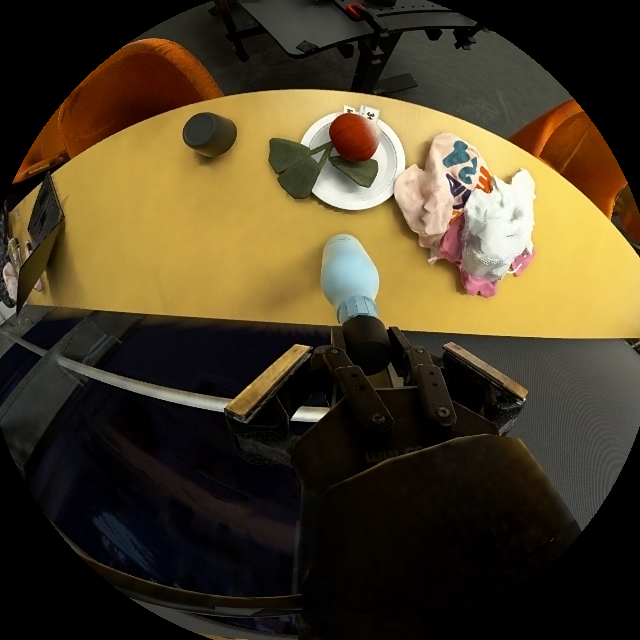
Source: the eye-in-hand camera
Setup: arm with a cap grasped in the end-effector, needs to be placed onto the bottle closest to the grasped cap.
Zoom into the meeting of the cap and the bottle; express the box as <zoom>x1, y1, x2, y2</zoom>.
<zoom>290, 280, 390, 380</zoom>
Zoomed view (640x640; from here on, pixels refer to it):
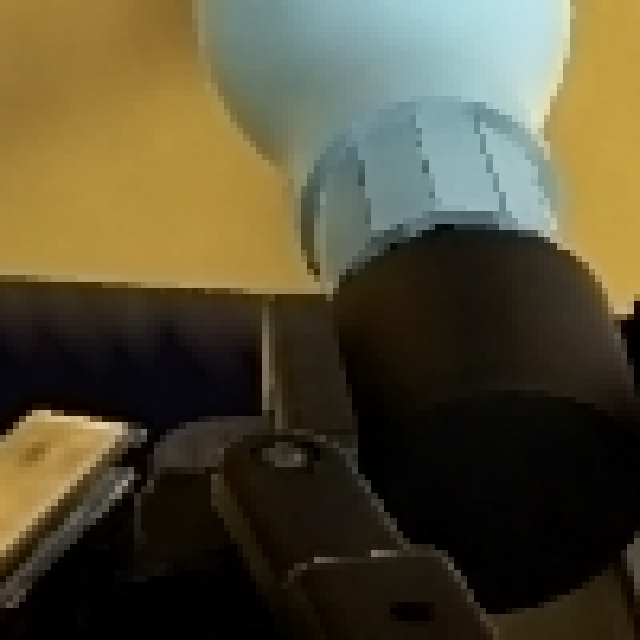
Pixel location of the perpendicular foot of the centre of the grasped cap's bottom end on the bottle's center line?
(458, 340)
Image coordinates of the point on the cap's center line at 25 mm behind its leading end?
(491, 502)
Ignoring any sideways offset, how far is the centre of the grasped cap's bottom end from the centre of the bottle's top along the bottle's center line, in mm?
4 mm
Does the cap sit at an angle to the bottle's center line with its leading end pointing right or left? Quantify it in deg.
Right, 1.4 degrees
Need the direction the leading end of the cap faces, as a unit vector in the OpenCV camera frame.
[0.01, -0.61, 0.80]
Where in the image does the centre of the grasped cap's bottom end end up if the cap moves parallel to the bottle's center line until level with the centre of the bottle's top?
(459, 334)
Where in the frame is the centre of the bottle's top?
(454, 322)
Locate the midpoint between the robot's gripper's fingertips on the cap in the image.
(466, 365)
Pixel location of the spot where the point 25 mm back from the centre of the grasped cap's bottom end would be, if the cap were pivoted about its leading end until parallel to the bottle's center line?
(493, 484)
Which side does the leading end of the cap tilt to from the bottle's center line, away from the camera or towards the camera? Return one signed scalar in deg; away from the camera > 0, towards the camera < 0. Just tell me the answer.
-6.0
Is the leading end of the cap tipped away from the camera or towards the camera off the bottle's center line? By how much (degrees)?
Towards, 6.0 degrees
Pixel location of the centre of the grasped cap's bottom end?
(463, 351)
